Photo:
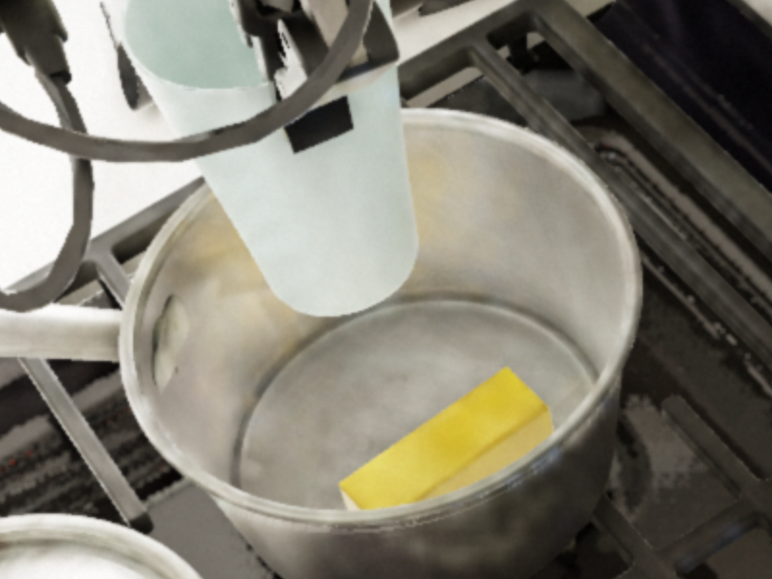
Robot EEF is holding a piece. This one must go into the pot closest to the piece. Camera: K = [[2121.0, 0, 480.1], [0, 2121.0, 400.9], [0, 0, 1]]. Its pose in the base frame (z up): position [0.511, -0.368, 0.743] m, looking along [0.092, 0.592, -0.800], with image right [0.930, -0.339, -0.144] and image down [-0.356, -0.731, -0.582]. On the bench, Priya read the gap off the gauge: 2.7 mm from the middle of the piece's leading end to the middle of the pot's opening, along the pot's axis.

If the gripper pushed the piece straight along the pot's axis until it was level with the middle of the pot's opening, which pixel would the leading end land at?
(345, 265)
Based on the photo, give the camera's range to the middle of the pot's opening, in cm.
77.8 cm
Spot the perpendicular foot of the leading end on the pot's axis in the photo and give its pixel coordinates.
(375, 296)
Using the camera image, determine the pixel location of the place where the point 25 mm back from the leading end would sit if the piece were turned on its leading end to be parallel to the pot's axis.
(330, 216)
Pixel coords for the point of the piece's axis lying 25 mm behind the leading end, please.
(327, 214)
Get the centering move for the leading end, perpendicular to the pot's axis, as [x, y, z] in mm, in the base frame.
[5.4, -21.5, 0.0]
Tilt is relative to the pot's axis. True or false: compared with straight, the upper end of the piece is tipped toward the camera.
False
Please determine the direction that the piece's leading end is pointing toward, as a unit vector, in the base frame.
[0.02, -0.06, -1.00]
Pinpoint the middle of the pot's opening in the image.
(376, 300)
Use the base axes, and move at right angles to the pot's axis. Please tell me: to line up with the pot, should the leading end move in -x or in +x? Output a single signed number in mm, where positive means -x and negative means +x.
-5.4
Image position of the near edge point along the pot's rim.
(437, 497)
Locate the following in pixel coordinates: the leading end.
(343, 260)
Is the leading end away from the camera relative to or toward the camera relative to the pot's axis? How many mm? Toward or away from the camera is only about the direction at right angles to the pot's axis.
Away, 20.9 mm
